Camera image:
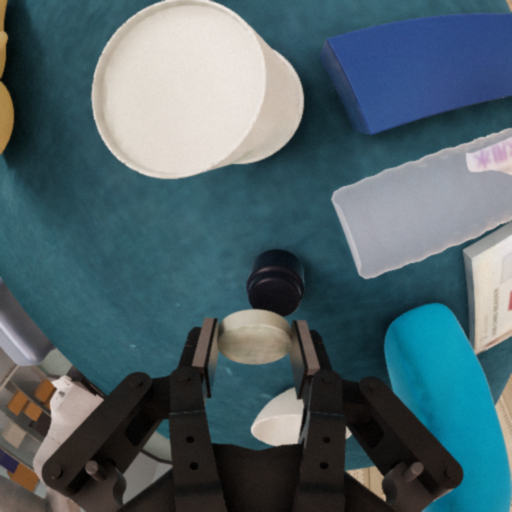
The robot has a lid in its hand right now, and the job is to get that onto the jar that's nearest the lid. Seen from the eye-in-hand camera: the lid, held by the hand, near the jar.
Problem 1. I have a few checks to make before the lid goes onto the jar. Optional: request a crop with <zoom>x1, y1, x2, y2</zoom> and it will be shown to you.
<zoom>180, 250, 310, 380</zoom>
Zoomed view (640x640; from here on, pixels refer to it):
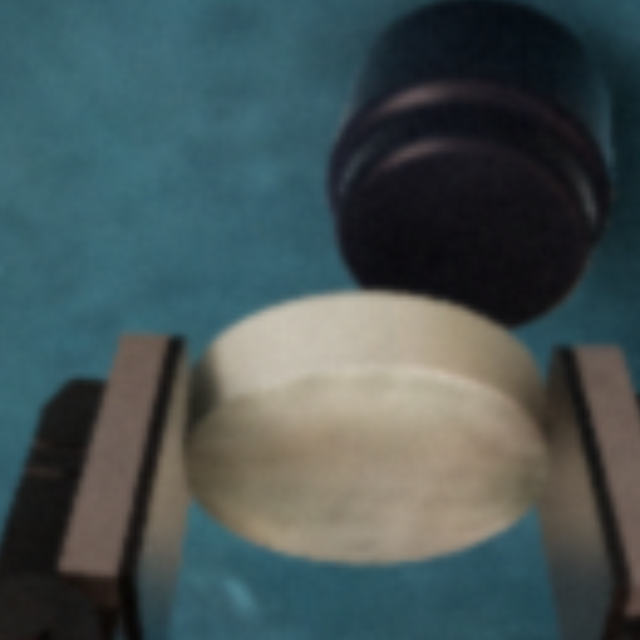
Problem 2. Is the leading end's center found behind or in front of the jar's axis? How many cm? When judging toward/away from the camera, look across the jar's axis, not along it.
0.2 cm in front
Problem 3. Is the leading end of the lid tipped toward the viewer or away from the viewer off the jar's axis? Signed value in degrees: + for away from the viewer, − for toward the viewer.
-6.9
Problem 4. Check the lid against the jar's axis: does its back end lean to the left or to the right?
Right
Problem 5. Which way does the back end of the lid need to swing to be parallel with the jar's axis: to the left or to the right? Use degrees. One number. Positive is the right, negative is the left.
-9.1
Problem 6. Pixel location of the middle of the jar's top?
(461, 247)
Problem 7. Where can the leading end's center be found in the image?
(366, 403)
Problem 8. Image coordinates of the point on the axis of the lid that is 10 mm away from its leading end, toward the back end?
(366, 478)
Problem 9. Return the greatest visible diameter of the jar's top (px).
256
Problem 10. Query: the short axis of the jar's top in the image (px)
196
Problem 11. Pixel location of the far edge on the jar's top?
(444, 338)
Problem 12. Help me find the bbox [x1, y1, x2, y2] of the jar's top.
[334, 142, 589, 339]
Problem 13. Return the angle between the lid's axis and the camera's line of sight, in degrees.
54.7
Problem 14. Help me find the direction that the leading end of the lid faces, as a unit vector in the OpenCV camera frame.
[-0.01, -0.61, 0.79]
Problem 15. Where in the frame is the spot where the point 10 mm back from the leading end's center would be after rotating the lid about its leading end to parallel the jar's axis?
(352, 470)
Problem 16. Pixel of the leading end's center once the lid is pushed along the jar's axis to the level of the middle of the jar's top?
(402, 223)
